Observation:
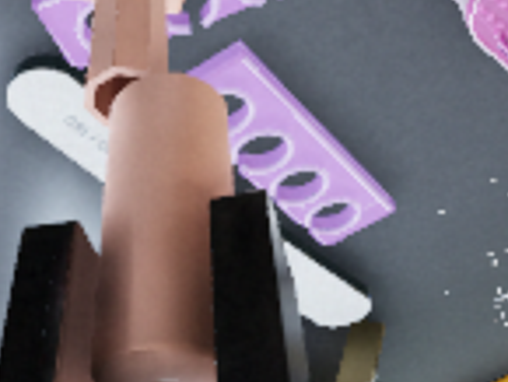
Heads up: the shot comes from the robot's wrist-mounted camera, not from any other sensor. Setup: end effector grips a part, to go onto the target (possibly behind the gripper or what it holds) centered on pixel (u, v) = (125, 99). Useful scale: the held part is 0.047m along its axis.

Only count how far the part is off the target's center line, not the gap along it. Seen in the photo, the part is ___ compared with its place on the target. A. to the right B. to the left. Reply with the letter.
A
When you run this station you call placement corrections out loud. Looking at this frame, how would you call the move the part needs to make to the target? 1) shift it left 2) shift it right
1
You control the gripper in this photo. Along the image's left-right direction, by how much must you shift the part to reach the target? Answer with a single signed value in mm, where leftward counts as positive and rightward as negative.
+7 mm
